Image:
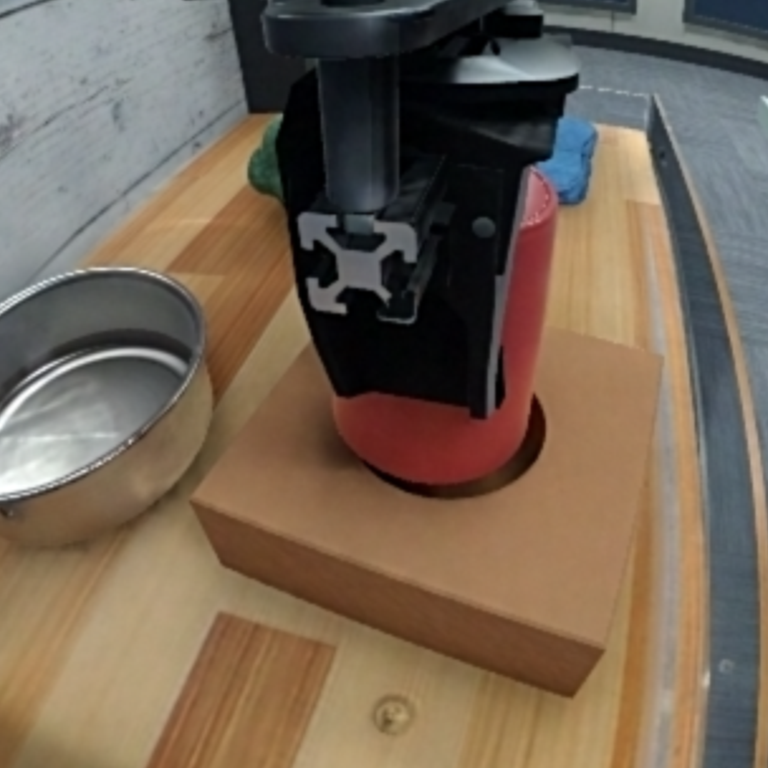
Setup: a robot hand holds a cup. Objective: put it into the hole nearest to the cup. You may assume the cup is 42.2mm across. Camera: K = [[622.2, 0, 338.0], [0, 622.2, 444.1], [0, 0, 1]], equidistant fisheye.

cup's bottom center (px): (431, 404)
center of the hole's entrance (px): (447, 418)
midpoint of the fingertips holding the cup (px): (453, 325)
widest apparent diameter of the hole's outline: 197 px
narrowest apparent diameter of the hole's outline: 144 px
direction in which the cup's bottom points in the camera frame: [0.02, 0.63, 0.78]
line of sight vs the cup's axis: 43°
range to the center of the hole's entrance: 13.5 cm
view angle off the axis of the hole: 43°
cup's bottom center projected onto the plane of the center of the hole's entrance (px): (431, 414)
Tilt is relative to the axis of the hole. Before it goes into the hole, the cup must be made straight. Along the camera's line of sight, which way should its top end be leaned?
Away from the camera
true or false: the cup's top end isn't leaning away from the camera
true
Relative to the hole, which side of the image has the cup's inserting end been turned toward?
Left
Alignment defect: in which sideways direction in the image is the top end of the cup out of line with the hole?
Right
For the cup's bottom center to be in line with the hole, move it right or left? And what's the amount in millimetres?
right, 3.6 mm
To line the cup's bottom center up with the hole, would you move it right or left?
right
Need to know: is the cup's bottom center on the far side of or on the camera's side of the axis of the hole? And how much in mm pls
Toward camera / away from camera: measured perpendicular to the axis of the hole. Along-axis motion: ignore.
far side, 1.4 mm
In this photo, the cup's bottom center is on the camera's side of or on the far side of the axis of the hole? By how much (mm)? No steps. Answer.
far side, 1.4 mm
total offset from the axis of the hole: 3.9 mm
